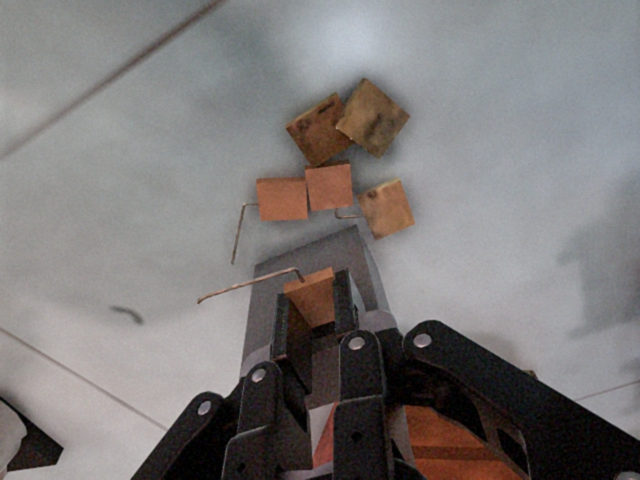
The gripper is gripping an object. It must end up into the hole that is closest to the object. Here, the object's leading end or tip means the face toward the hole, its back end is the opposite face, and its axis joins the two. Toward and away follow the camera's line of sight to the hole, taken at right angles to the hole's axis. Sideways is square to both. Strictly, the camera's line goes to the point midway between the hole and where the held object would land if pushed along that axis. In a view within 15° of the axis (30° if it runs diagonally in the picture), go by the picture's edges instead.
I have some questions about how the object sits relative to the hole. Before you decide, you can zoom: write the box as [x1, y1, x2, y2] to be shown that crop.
[290, 230, 410, 350]
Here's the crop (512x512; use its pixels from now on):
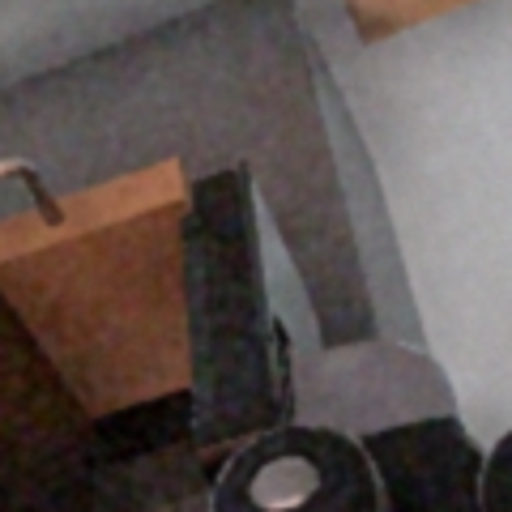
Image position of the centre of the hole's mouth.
[191, 402]
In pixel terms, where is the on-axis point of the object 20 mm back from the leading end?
[95, 245]
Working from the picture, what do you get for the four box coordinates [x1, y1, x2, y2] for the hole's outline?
[81, 330, 309, 475]
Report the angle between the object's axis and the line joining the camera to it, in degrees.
42.5
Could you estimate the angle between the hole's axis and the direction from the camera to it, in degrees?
44.6
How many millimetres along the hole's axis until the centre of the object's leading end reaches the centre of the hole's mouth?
3.4 mm
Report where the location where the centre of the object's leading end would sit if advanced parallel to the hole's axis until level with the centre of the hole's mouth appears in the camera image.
[187, 389]
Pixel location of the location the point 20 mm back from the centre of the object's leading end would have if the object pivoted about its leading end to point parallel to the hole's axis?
[90, 239]
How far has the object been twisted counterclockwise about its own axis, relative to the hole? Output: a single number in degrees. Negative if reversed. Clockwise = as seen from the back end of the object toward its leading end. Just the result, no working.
-0.5
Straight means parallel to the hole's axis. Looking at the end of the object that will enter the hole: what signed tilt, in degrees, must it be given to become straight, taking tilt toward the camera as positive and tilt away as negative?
3.4°
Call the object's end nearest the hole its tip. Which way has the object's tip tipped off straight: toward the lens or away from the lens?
Away from the lens, by 3.4°.
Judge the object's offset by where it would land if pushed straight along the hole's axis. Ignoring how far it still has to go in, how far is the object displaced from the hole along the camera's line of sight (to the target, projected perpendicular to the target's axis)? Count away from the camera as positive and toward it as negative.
+1.8 mm
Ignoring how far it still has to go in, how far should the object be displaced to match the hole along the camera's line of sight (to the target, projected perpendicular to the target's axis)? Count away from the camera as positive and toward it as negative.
-1.8 mm
